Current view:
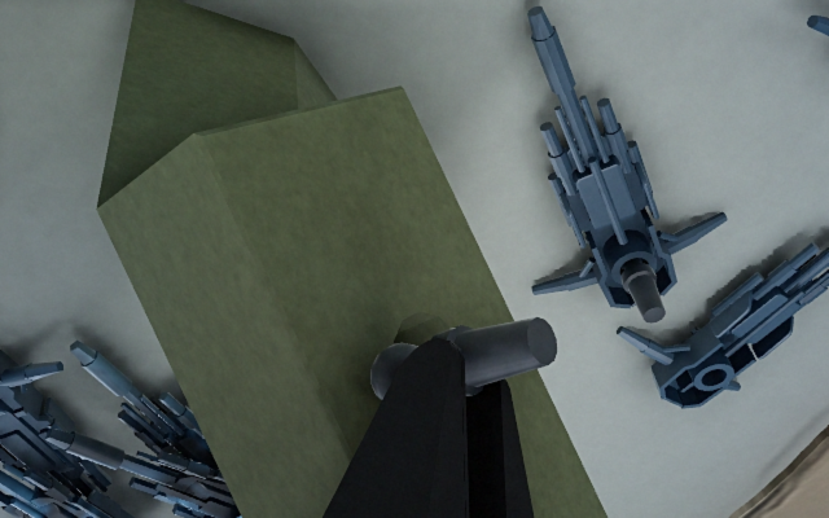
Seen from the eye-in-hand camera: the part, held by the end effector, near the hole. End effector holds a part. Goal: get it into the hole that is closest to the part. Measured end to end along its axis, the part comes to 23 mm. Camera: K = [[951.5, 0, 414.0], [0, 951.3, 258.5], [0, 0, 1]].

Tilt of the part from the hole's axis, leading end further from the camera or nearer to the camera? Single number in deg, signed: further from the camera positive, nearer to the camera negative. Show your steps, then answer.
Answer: If it were straight, the part would be seen about 44° from end-on
It's seen about 45° from end-on
Its rear end leans 45 - 44 = 1° further from the camera, so its leading end points nearer to the camera
Answer: -1
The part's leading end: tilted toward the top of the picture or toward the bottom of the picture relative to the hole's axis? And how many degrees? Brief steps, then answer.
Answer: Leading end at (380, 381)
20 mm back along its center line: (518, 347)
If it were straight, that would be at (513, 332)
The difference has a component of 16.5 px toward the bottom of the picture
At about 10.15 px/mm, that's 16.5 / 10.15 = 1.6 mm
Its rear end leans asin(1.6 / 20) = 5° that way, so its leading end points toward the top of the picture
Answer: up, 5°
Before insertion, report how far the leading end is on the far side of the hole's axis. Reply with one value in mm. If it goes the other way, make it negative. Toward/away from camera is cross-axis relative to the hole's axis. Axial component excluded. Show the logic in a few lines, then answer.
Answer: Leading end at (380, 381), hole at (433, 362)
Gap along the axis ≈ 2.9 mm
Pushed straight in, it lands at (363, 387)
Its miss has a component of 73.8 px nearer to the camera
Scale that way ≈ 5.83 px/mm
Offset = 73.8 / 5.83 = 12.7 mm
Answer: -12.7
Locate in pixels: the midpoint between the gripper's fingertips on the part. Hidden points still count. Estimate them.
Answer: (460, 338)
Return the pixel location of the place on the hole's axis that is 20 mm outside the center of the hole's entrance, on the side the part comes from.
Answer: (558, 316)
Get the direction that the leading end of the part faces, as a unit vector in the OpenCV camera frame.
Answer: [-0.71, 0.25, 0.66]
